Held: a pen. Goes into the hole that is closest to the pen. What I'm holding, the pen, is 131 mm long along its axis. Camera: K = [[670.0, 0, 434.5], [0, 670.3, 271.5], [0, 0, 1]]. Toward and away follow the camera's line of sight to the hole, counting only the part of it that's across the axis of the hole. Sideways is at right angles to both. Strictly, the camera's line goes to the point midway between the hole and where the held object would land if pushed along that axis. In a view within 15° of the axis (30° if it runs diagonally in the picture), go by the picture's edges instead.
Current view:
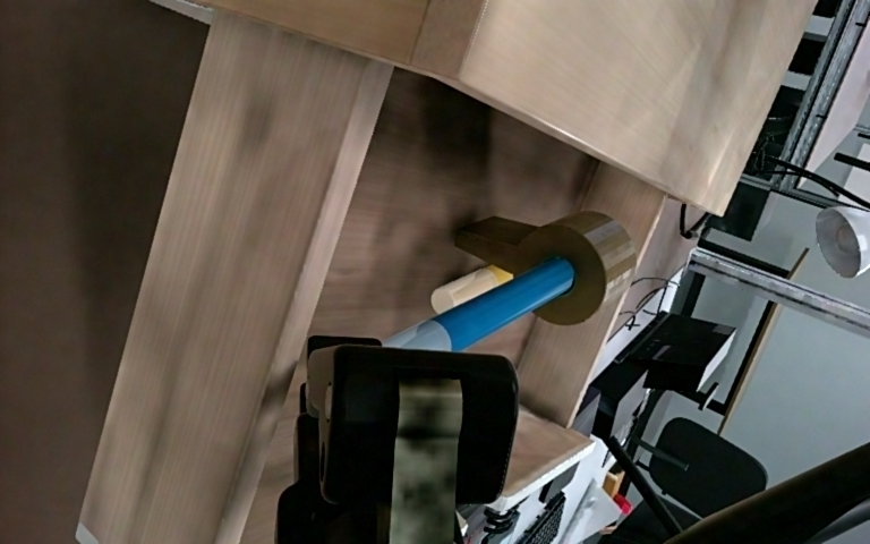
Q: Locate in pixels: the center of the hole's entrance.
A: (556,276)
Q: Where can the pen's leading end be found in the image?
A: (561,272)
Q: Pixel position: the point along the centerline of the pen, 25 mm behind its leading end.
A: (532,288)
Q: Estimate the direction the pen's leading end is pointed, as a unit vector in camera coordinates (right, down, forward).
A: [0.61, -0.25, 0.75]
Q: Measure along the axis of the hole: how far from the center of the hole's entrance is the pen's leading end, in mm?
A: 2.8 mm
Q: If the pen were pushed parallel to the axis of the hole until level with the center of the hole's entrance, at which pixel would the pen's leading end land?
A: (564,271)
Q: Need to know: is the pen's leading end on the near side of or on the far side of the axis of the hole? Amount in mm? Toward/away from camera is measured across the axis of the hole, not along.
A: 4.7 mm to the near side
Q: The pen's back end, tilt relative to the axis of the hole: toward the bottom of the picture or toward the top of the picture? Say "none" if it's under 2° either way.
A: none
